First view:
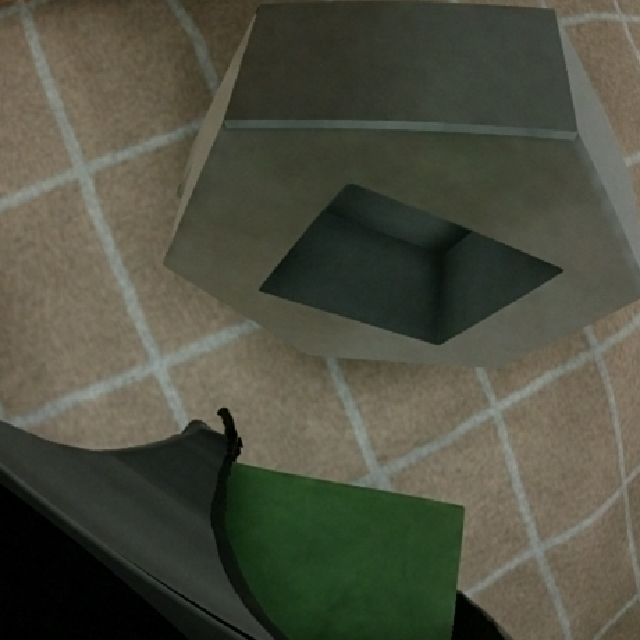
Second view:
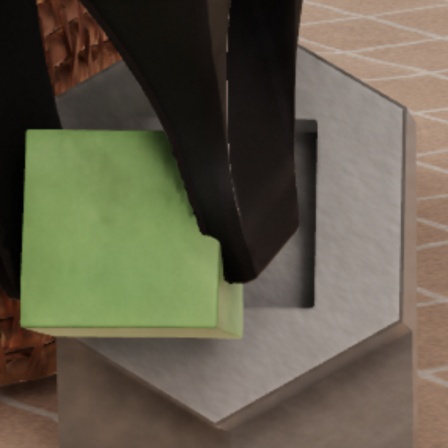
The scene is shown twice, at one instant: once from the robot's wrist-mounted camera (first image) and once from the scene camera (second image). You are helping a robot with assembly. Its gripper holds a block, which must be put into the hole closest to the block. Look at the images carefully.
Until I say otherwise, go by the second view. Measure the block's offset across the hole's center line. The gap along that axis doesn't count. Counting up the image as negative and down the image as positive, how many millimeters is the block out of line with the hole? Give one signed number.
+9.0 mm

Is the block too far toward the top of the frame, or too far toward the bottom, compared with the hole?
Too far toward the bottom
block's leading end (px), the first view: [300, 491]
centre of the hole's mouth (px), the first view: [402, 280]
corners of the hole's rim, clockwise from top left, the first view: [344, 180], [567, 269], [438, 346], [257, 290]
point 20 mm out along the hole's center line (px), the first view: [391, 402]
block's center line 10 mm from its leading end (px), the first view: [290, 558]
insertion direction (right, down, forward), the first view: [0.15, -0.88, 0.44]
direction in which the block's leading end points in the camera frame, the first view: [0.15, -0.89, 0.44]
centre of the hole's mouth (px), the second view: [219, 212]
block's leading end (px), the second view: [149, 244]
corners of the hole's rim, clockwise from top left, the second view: [126, 117], [318, 118], [314, 309], [121, 306]
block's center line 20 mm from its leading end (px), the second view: [132, 234]
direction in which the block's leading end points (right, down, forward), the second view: [0.11, 0.09, 0.99]
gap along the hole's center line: 33.5 mm
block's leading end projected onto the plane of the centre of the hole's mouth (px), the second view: [175, 260]
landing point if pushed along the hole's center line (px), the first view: [330, 287]

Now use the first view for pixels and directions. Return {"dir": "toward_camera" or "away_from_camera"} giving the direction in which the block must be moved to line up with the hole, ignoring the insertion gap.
{"dir": "toward_camera"}

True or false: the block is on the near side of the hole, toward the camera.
False
